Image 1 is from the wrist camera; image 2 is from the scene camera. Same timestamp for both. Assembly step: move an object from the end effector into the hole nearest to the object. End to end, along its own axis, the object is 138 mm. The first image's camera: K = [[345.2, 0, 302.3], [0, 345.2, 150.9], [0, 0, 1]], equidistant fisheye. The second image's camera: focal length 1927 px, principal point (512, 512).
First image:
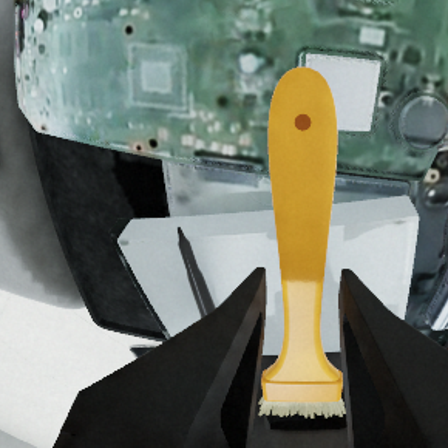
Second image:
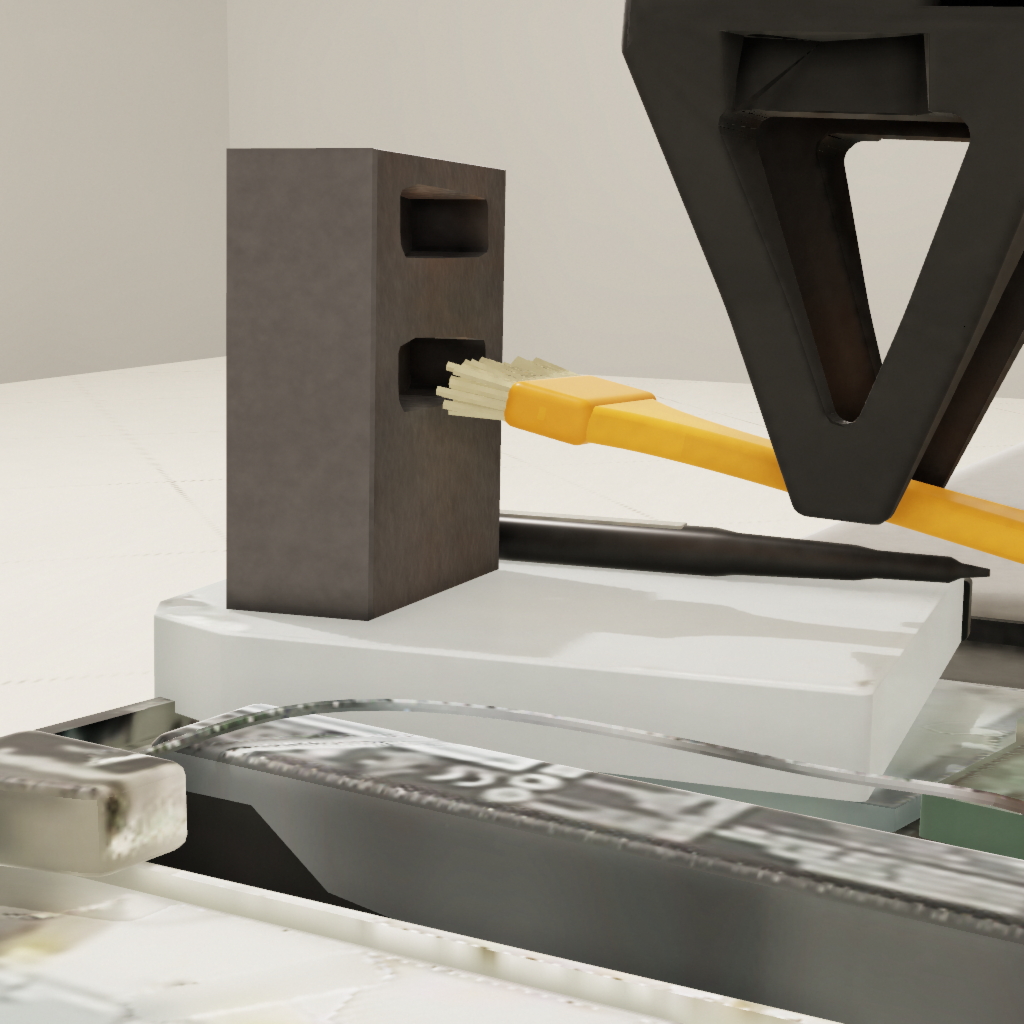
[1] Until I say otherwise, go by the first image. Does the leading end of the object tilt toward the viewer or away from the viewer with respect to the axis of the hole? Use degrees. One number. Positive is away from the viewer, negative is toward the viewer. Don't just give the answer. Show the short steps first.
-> If it were straight, the object would be seen about 24° from end-on
It's seen about 35° from end-on
Its tail end leans 35 - 24 = 11° away from the viewer, so its leading end points toward the viewer
Final answer: -11
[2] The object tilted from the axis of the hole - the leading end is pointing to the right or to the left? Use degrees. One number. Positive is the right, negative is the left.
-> -8
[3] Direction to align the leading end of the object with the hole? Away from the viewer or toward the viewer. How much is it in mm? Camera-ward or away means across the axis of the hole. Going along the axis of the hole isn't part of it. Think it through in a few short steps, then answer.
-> The first image: leading end at (302, 411), hole at (308, 419)
The second image: leading end at (485, 380), hole at (444, 370)
Let g be the gap along the axis, d the offset away from the first image's camera, and s the offset to the right in the first image
s ≈ -1.9 mm
In the first image it looks 4.3 mm out along the axis: 0.38 g + 0.93 d + 0.01 s = 4.3
In the second image it looks 7.0 mm out along the axis: 0.93 g + 0.1 d - 0.36 s = 7.0
Solving: g = 6.6 mm, d = 2.0 mm
Final answer: 2.0 mm toward
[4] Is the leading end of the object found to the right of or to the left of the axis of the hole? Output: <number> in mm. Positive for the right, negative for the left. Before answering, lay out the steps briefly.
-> Leading end at (302, 411), hole at (308, 419)
Gap along the axis ≈ 6.6 mm
Pushed straight in, it lands at (303, 416)
Its miss has a component of 4.3 px to the left
Scale that way ≈ 2.24 px/mm
Offset = 4.3 / 2.24 = 1.9 mm
Final answer: -1.9
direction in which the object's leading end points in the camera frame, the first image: [0.00, 0.98, 0.20]
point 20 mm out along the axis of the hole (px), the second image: (555, 375)
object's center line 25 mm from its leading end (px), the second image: (616, 418)
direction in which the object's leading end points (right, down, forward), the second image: [-0.88, -0.28, 0.39]
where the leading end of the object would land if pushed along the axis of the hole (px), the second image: (449, 379)
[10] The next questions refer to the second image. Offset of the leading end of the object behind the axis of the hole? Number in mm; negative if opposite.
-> 2.4
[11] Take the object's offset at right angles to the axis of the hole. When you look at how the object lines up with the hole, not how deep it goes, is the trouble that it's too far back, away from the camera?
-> Yes
